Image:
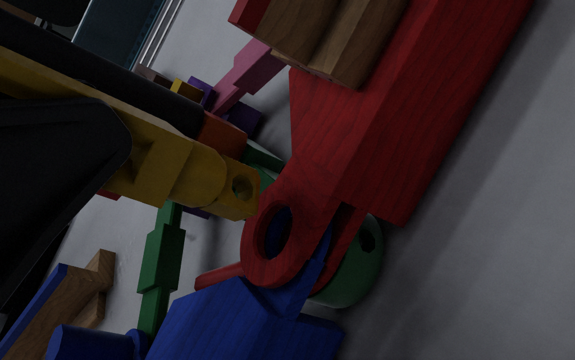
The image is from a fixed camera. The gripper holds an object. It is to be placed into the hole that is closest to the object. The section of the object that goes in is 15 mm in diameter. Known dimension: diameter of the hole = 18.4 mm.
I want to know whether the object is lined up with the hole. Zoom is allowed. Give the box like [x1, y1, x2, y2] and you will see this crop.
[80, 70, 360, 350]
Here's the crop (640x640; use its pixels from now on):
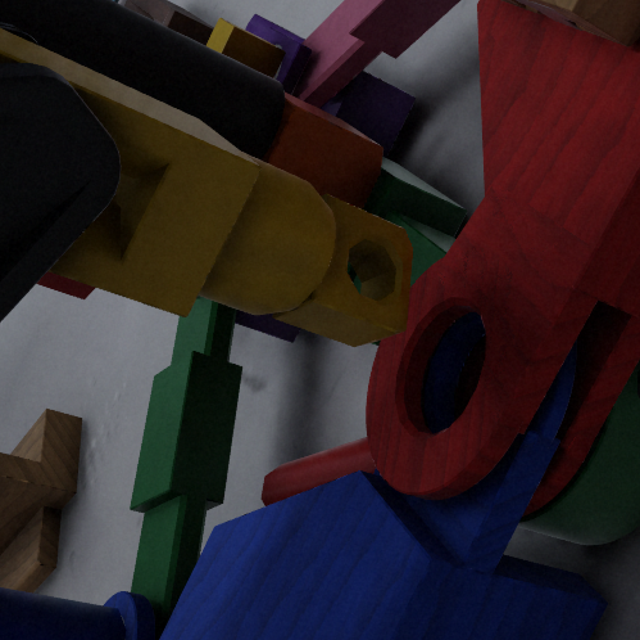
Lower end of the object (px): (396, 294)
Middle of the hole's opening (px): (439, 366)
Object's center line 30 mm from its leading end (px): (204, 217)
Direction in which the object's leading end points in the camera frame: [0.73, 0.33, 0.60]
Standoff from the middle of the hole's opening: 9.8 mm
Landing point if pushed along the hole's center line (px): (453, 316)

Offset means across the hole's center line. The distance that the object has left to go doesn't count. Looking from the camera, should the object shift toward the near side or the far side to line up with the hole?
Near side

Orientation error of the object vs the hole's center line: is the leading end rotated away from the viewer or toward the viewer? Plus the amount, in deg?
Away, 4°

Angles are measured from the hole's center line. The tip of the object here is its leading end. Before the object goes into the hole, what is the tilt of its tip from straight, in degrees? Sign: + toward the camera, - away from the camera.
-4°
